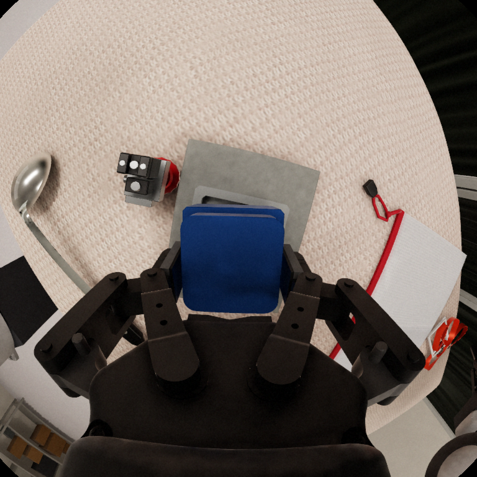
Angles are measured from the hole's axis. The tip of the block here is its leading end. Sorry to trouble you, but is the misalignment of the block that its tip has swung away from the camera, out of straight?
Yes

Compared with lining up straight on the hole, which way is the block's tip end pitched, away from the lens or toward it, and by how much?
Away from the lens, 5°

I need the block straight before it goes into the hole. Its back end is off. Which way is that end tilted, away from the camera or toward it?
Toward the camera.

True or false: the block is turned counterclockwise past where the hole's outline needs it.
True

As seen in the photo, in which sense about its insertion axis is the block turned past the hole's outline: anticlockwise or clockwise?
anticlockwise

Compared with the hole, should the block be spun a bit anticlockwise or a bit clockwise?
clockwise

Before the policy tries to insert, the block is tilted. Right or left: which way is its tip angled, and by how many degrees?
Right, 3 degrees
